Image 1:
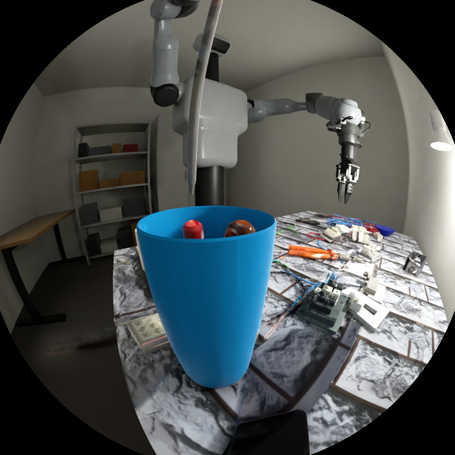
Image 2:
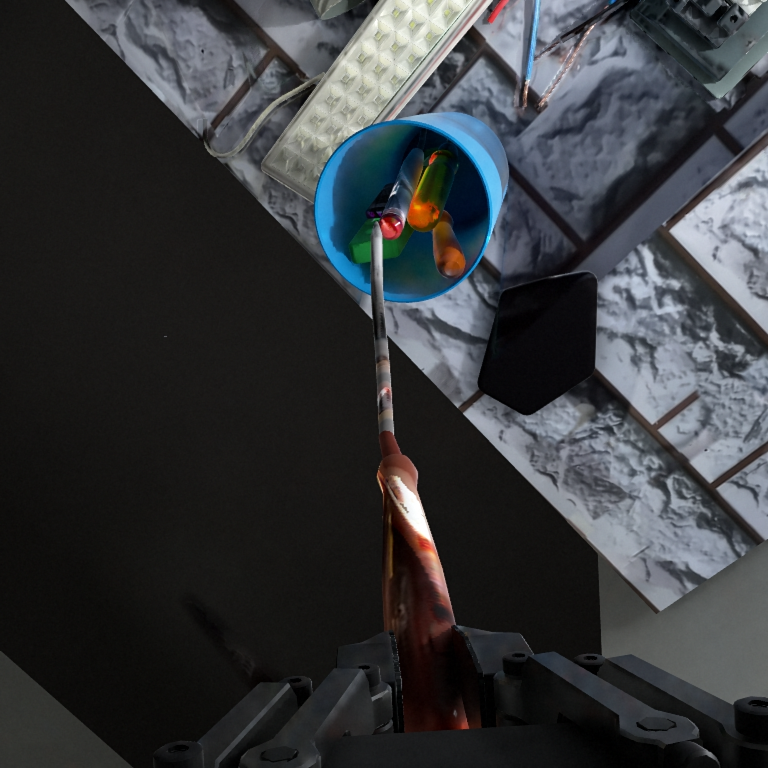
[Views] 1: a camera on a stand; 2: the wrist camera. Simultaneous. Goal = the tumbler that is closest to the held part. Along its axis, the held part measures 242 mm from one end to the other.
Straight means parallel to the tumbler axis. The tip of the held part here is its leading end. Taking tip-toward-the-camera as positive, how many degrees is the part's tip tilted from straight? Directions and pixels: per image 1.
-25 degrees

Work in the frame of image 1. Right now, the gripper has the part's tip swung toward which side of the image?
Left

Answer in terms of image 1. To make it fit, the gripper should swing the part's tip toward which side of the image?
Right

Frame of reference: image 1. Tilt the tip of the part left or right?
Right

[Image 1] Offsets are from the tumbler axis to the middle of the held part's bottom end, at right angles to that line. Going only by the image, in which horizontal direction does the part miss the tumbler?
Leftward

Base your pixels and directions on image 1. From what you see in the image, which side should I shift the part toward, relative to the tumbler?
The right

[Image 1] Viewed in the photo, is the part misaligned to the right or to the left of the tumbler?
Left
